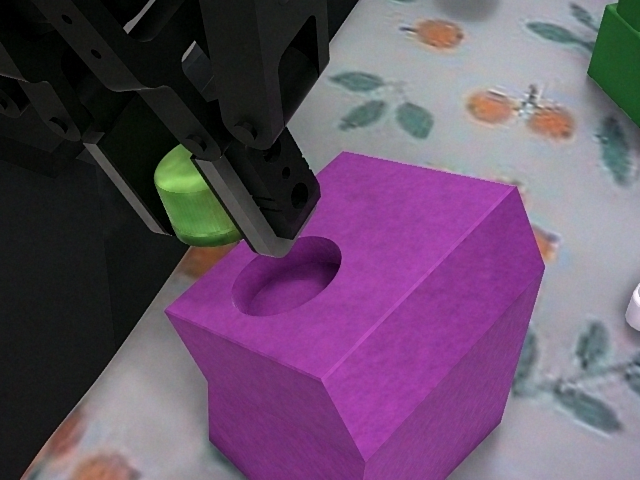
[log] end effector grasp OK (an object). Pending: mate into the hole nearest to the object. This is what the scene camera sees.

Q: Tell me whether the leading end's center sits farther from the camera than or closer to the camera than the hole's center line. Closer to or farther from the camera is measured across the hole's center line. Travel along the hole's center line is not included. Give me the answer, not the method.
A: closer

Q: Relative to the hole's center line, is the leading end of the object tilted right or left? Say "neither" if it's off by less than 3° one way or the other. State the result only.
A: left

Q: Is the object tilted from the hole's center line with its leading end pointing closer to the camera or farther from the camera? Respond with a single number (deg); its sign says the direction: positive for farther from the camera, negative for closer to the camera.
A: 2
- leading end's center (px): (230, 211)
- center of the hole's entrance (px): (285, 274)
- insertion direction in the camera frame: [0.37, 0.76, 0.53]
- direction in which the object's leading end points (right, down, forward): [0.28, 0.78, 0.56]
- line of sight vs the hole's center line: 57°
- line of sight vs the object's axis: 59°
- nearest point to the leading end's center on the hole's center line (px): (237, 182)
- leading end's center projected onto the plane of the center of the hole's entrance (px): (280, 304)
